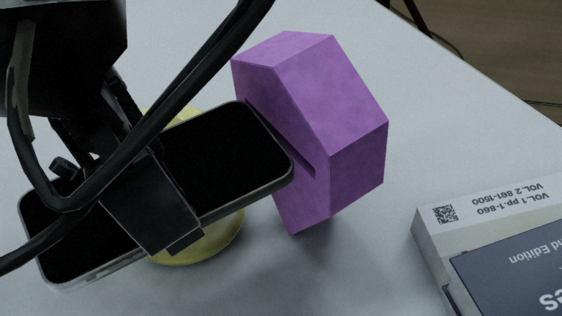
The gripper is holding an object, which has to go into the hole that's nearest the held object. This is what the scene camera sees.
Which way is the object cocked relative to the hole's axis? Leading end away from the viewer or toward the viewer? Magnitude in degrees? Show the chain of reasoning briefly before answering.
If it were straight, the object would be seen about 71° from end-on
It's seen about 74° from end-on
Its rear end leans 74 - 71 = 3° away from the viewer, so its leading end points toward the viewer
=> 3° toward
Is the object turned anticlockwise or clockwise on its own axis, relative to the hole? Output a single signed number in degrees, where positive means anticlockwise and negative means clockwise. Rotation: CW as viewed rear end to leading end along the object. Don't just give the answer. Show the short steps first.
Across its leading end, its midline runs from (247, 105) to (296, 167)
Matched to the hole, that would run from (247, 104) to (296, 168)
So it's rolled about 2° anticlockwise
=> 2
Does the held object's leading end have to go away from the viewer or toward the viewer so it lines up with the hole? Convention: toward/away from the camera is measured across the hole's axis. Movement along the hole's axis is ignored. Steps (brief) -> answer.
Leading end at (270, 135), hole at (278, 137)
Gap along the axis ≈ 8.4 mm
Pushed straight in, it lands at (282, 128)
Its miss has a component of 7.5 px toward the viewer
Scale that way ≈ 0.56 px/mm
Offset = 7.5 / 0.56 = 13.4 mm
=> Away
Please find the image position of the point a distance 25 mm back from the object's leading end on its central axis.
(233, 152)
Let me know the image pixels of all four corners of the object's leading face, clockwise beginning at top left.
(246, 100), (295, 161), (296, 172), (248, 110)
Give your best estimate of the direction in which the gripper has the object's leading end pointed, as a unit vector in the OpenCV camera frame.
[0.87, -0.42, 0.28]
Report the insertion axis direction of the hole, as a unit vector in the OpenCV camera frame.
[0.81, -0.48, 0.33]
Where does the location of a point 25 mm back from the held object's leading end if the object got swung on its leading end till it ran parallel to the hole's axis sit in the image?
(236, 155)
